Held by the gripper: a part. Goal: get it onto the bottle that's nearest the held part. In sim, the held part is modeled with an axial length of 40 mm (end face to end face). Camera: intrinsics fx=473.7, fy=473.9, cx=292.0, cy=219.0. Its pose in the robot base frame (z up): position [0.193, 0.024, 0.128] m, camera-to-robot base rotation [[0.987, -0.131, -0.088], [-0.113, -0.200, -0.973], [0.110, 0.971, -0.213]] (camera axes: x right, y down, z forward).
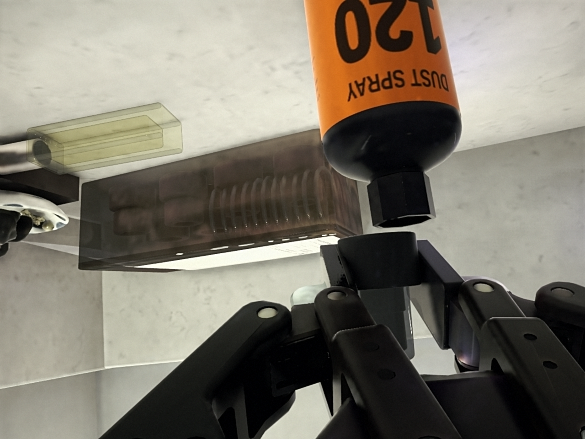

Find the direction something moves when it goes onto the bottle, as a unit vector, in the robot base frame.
[0.00, 0.00, -1.00]
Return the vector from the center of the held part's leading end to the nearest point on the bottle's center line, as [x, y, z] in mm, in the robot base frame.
[9.7, 1.4, 0.0]
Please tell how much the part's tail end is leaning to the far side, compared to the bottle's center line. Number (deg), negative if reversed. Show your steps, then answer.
If it were straight, the part would be seen about 81° from end-on
It's seen about 85° from end-on
Its tail end leans 85 - 81 = 4° to the far side, so its leading end points to the near side
Answer: 4
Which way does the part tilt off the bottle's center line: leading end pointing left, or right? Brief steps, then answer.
Leading end at [375, 236]
20 mm back along its center line: [382, 296]
If it were straight, that would be at [384, 296]
The difference has a component of 2.7 px left
At about 3.09 px/mm, that's 2.7 / 3.09 = 0.9 mm
Its tail end leans asin(0.9 / 20) = 3° that way, so its leading end points right
Answer: Right
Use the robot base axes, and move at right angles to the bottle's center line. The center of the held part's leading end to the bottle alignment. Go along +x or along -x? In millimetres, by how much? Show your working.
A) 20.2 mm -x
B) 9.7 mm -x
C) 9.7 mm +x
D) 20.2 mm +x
Move right ≈ 9.8 mm, along [0.99, 0.11, 0.00]
Move to the far side ≈ -0.3 mm, along [0.11, -0.99, 0.00]
x: 9.8 × 0.99 + -0.3 × 0.11 = 9.7 mm
Answer: C
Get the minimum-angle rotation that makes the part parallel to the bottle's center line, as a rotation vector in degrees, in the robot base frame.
[-5, 2, 0]
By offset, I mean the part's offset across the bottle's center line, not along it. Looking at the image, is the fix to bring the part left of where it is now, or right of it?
The fix is to bring it right.
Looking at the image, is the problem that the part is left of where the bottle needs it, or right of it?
It's left of it.
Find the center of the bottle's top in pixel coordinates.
[403, 221]
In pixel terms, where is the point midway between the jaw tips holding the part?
[371, 267]
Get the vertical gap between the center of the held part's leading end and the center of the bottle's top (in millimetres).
3.3 mm
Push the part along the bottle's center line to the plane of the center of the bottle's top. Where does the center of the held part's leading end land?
[374, 226]
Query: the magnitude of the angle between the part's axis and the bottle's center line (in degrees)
5°
